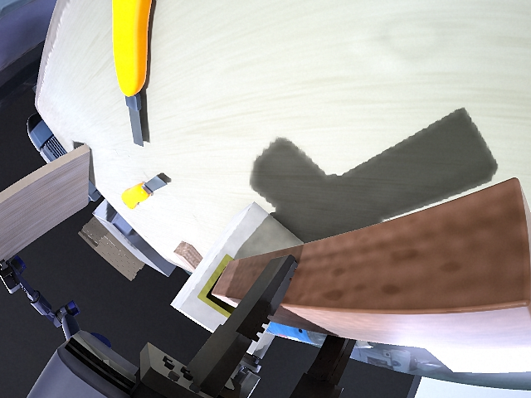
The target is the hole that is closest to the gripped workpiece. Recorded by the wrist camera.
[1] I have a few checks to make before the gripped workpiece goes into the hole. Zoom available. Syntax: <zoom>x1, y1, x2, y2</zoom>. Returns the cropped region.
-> <zoom>150, 118, 430, 398</zoom>
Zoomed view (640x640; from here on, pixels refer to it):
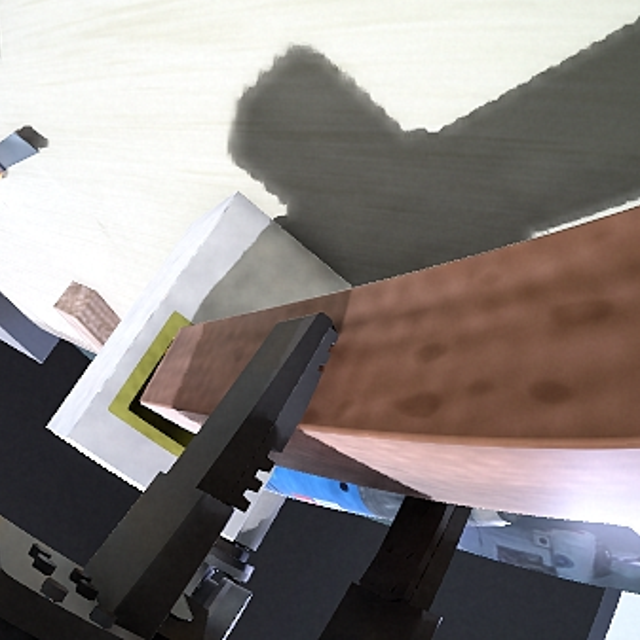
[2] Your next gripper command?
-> Twist the gripped workpiece 5° clockwise, as seen from its rear end. Shift the gripped workpiece 4.1 mm down in the image. Then guide it straight in.
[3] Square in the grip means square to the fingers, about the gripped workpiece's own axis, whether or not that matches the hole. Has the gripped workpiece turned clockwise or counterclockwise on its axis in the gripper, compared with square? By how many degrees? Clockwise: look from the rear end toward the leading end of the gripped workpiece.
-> Counterclockwise, 6°
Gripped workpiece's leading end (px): (207, 392)
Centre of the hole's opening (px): (204, 403)
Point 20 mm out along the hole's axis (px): (227, 404)
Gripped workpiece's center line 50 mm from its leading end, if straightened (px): (277, 392)
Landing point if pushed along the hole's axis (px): (203, 392)
